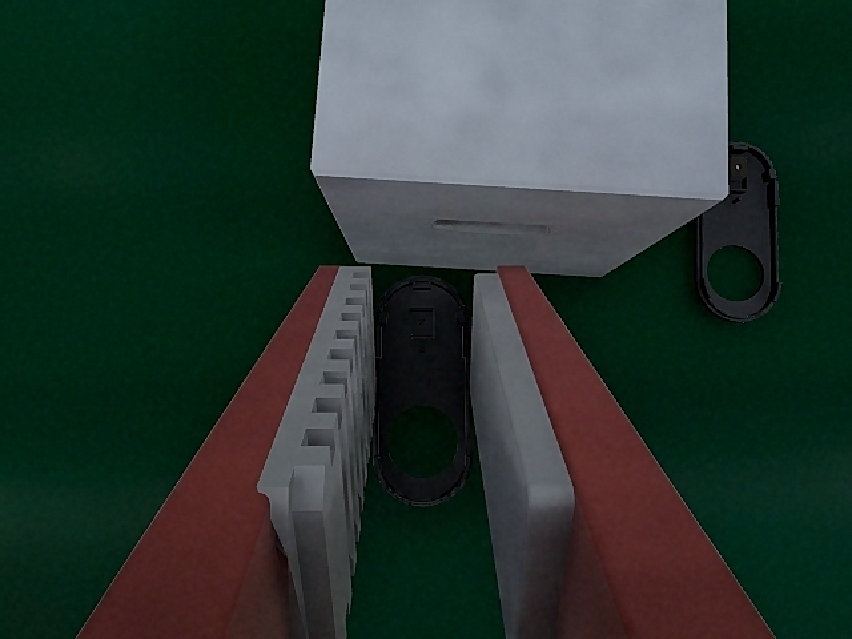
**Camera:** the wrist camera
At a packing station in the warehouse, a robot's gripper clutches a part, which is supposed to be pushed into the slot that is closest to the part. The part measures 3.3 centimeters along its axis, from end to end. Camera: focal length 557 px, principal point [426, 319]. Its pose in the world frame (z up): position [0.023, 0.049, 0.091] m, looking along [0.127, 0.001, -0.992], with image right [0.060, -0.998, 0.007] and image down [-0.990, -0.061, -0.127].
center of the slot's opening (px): [490, 228]
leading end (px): [421, 274]
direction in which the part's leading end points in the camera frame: [0.00, -0.99, 0.10]
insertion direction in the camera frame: [0.06, -0.99, 0.13]
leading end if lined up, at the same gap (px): [489, 266]
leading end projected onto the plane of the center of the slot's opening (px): [424, 239]
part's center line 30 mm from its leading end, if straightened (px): [408, 487]

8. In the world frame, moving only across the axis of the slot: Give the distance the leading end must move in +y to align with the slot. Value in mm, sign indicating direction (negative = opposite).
-9

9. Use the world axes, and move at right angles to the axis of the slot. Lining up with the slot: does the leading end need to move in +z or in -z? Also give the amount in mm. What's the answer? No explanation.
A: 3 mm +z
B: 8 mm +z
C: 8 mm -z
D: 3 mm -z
B

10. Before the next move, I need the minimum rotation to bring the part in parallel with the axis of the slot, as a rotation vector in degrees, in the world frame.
[0, 1, -4]

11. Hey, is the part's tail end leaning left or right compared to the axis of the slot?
right

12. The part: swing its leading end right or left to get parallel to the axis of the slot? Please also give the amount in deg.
right, 3.6 deg

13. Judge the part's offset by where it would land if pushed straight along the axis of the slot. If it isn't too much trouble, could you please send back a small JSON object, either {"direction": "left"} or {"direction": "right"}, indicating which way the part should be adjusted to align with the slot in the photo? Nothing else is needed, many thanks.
{"direction": "right"}

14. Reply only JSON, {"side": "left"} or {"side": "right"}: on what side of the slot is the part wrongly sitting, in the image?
{"side": "left"}

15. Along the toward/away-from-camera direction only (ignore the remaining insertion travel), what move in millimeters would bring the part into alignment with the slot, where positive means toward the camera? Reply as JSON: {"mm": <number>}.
{"mm": 7}

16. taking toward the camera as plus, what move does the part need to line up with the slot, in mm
+7 mm

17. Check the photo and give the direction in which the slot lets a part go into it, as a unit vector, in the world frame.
[1.00, 0.00, 0.00]

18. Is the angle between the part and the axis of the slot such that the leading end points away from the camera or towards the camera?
towards
